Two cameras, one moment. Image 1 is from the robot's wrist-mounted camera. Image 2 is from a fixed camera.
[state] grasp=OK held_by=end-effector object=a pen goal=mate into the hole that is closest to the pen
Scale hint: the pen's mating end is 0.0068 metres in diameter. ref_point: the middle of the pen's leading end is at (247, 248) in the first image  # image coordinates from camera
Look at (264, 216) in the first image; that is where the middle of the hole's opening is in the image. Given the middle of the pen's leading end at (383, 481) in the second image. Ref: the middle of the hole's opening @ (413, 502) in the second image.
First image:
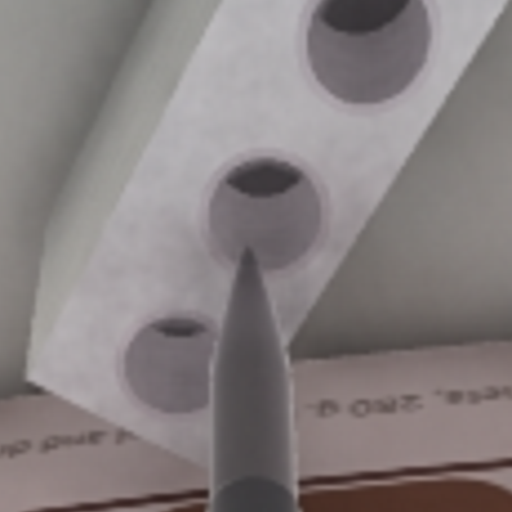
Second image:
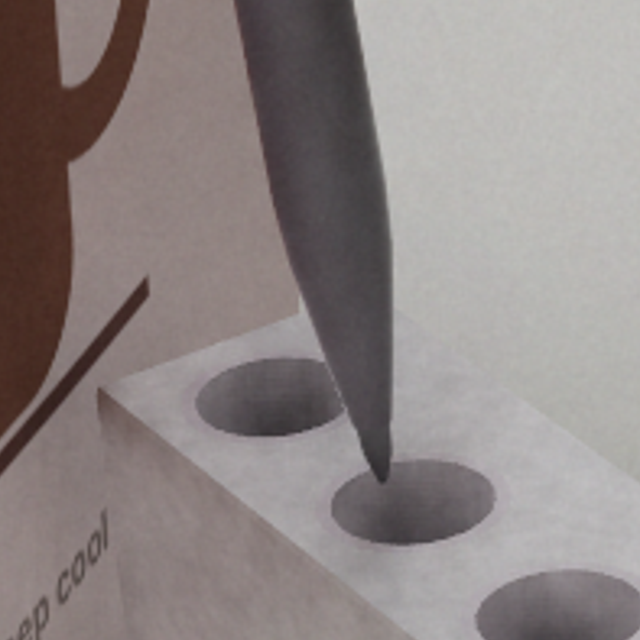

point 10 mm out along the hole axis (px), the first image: (265, 265)
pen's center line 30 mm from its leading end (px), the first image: (250, 432)
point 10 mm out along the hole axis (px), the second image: (401, 381)
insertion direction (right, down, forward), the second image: [0.08, 0.86, 0.50]
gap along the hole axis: 0.0 mm
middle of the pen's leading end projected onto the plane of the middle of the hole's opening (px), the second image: (383, 481)
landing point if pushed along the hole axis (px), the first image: (247, 248)

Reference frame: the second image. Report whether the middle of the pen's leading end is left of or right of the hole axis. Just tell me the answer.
left

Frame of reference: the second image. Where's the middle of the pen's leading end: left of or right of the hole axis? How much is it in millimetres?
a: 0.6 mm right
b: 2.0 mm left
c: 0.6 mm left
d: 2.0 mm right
b

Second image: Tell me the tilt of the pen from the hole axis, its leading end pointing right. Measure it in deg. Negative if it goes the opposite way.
4

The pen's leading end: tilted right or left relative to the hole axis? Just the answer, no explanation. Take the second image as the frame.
right

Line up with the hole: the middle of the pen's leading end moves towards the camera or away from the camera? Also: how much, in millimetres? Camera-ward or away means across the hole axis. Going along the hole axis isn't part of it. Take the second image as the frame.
towards, 3.3 mm

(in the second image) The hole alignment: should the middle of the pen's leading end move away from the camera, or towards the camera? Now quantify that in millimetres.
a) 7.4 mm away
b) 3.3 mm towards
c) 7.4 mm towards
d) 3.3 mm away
b

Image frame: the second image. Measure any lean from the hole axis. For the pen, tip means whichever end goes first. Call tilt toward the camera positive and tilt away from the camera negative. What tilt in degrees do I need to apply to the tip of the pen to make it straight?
-2°

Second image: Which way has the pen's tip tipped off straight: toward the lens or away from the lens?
Toward the lens, by 2°.
